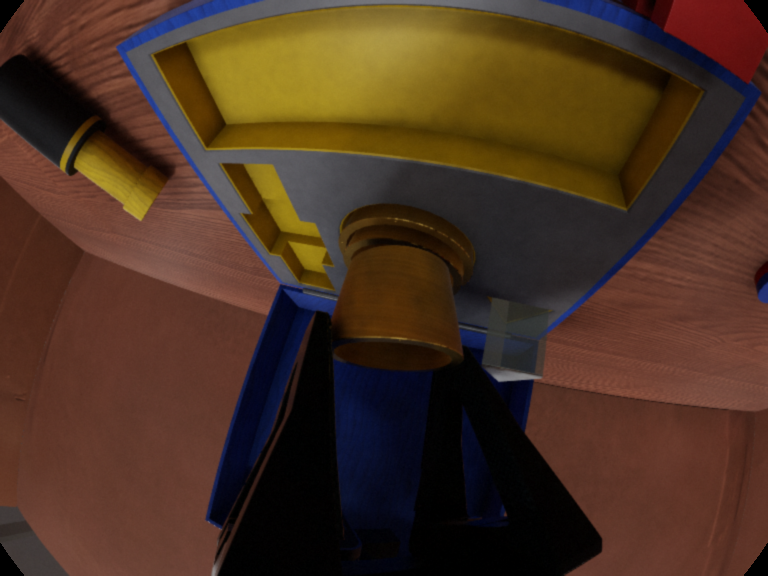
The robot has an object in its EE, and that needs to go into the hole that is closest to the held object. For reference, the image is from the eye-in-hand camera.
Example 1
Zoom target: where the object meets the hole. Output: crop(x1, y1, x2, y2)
crop(260, 130, 570, 440)
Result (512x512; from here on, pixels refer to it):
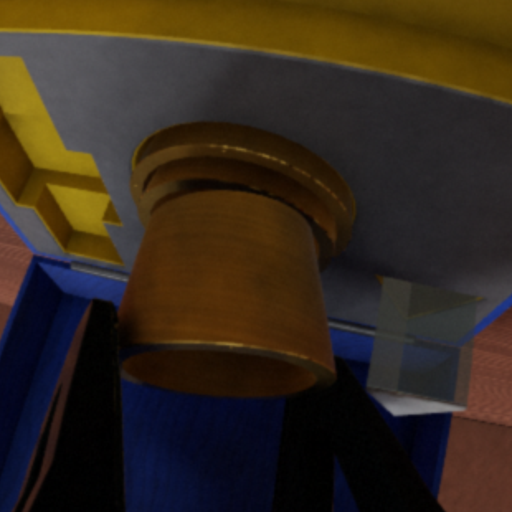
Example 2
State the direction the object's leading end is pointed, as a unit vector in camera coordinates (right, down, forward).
[0.09, -0.90, 0.43]
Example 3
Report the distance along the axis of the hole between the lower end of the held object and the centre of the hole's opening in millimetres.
9.2 mm
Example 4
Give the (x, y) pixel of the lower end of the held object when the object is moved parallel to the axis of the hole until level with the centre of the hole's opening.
(240, 197)
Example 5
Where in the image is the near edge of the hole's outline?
(246, 195)
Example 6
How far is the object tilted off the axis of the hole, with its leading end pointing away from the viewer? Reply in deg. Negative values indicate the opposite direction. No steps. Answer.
3
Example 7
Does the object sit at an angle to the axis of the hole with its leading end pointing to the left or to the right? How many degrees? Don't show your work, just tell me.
left, 10°
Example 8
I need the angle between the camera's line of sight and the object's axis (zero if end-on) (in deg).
61°
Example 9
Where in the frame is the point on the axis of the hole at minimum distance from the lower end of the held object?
(224, 271)
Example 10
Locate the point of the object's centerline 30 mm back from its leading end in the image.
(218, 376)
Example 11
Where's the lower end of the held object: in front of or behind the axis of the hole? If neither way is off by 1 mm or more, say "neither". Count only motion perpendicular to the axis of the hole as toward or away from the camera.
in front
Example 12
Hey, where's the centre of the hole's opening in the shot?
(233, 238)
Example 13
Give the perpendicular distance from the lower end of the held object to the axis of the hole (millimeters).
20.0 mm
